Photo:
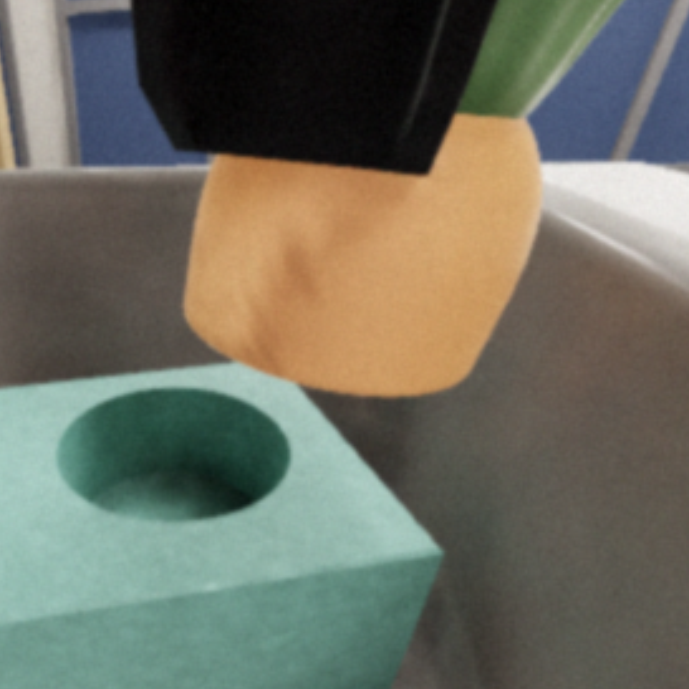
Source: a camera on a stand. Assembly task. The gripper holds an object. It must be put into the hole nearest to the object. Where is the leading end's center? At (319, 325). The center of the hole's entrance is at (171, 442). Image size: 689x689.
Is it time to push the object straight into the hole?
Not yet. Swing the object's top 8 deg left, pivoting on its leading end. Move the object 21.1 mm left and 4.7 mm farther from the camera. Then slide it straight in.
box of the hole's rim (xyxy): [56, 387, 290, 521]
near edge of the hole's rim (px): (152, 522)
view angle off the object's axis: 68 deg

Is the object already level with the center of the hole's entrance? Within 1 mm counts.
no
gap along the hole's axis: 24.7 mm
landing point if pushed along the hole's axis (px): (296, 468)
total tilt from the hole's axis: 8 deg
